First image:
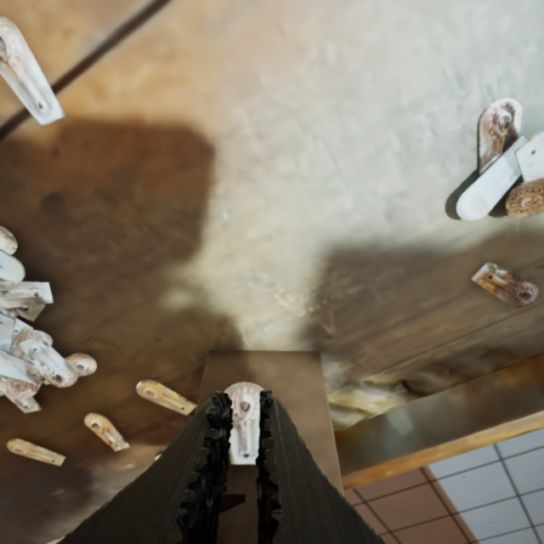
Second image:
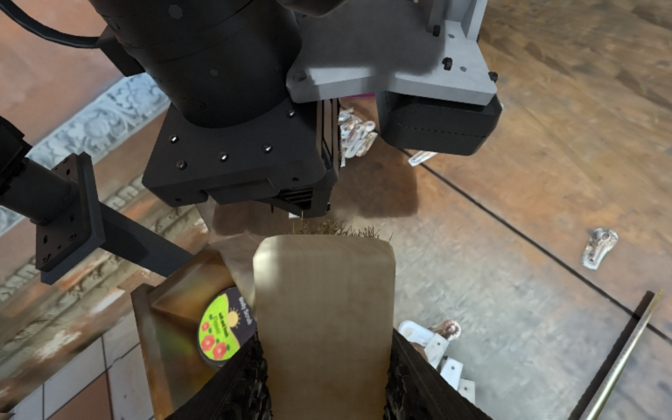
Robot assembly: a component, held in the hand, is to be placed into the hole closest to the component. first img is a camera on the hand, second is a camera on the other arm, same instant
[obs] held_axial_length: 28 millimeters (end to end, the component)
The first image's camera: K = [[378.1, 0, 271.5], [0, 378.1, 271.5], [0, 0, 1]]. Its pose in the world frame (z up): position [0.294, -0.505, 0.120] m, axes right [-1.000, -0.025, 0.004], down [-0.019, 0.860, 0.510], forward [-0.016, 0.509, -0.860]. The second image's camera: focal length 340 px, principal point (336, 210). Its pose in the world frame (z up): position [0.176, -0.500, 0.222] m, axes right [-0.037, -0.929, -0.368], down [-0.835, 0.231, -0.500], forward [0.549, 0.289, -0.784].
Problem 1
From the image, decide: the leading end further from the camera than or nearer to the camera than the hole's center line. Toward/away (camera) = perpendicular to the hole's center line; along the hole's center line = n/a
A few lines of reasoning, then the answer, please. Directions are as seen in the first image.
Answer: The first image: leading end at (246, 463), hole at (219, 503)
The second image: leading end at (289, 212), hole at (271, 203)
Let g be the gap along the axis, d the offset away from the first image's camera, and s the offset to the right in the first image
s ≈ 8.1 mm
In the first image it looks 8.2 mm out along the axis: 0.47 g + 0.88 d - 0.06 s = 8.2
In the second image it looks 9.0 mm out along the axis: 0.89 g + 0.38 d - 0.24 s = 9.0
Solving: g = 10.5 mm, d = 4.3 mm
So: further
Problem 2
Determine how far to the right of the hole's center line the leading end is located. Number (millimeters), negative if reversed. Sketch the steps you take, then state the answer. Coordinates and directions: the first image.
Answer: Leading end at (246, 463), hole at (219, 503)
Gap along the axis ≈ 10.3 mm
Pushed straight in, it lands at (246, 484)
Its miss has a component of 28.7 px to the right
Scale that way ≈ 3.56 px/mm
Offset = 28.7 / 3.56 = 8.1 mm
So: 8.1
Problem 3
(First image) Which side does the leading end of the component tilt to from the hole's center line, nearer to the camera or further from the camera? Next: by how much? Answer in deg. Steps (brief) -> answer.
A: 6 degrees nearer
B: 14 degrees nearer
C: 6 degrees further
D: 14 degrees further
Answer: If it were straight, the component would be seen about 33° from end-on
It's seen about 39° from end-on
Its rear end leans 39 - 33 = 6° further from the camera, so its leading end points nearer to the camera
So: A
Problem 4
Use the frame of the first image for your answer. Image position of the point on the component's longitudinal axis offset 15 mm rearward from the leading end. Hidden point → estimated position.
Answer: (245, 423)
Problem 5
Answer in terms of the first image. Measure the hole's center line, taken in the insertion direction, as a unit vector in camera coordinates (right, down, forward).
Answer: [-0.02, 0.86, 0.51]
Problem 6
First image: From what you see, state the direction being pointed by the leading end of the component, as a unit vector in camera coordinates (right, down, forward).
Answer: [-0.01, 0.91, 0.42]
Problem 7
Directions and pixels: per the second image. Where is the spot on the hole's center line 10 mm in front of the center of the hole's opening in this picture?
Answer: (285, 199)
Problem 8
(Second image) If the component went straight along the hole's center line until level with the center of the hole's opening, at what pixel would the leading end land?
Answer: (275, 216)
